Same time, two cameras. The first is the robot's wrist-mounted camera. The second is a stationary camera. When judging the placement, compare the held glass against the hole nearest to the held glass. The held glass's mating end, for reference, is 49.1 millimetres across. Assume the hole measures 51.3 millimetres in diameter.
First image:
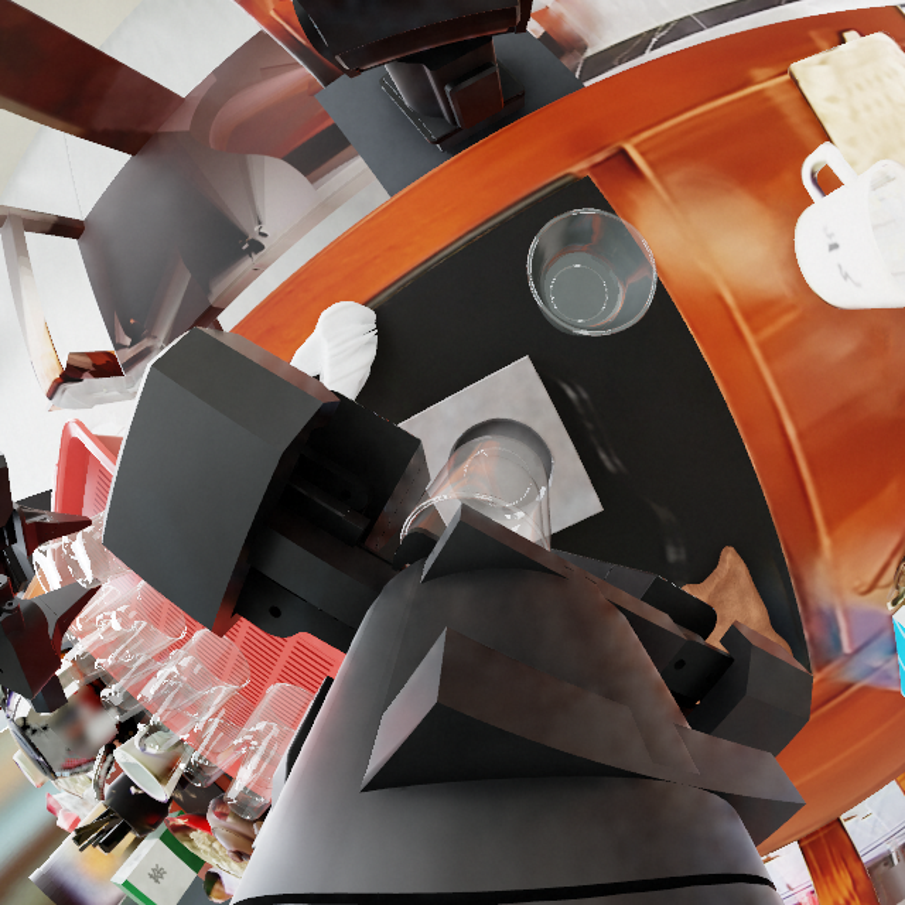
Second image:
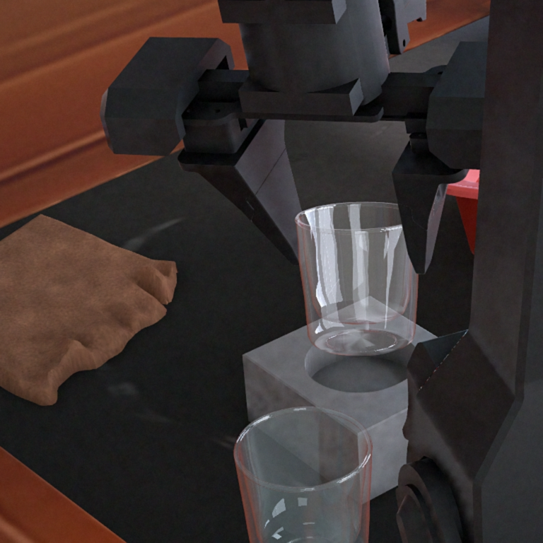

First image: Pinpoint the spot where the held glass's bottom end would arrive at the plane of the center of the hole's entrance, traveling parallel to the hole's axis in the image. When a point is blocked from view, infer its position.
x=498, y=472
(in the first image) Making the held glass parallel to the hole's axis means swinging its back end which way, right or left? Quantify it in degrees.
Right, 3.6°
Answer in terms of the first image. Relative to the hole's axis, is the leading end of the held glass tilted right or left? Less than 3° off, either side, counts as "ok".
Right
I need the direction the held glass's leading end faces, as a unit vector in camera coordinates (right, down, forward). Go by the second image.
[0.04, 0.97, 0.25]
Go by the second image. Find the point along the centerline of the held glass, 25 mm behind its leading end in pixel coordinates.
x=360, y=288
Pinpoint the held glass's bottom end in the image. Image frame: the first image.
x=497, y=477
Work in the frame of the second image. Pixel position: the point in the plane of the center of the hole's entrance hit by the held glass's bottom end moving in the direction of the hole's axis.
x=362, y=358
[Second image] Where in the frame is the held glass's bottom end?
x=361, y=342
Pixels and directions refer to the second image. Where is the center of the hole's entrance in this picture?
x=361, y=360
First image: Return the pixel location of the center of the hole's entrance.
x=500, y=470
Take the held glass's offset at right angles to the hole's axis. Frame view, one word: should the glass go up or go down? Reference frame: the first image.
up
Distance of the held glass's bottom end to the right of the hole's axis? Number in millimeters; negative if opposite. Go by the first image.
-1
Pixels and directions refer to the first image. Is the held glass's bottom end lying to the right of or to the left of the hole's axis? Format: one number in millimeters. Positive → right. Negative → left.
-1
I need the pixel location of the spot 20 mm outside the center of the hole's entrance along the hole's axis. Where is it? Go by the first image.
x=496, y=481
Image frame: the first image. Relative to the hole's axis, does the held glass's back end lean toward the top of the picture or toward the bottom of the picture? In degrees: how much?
Down, 15.9°
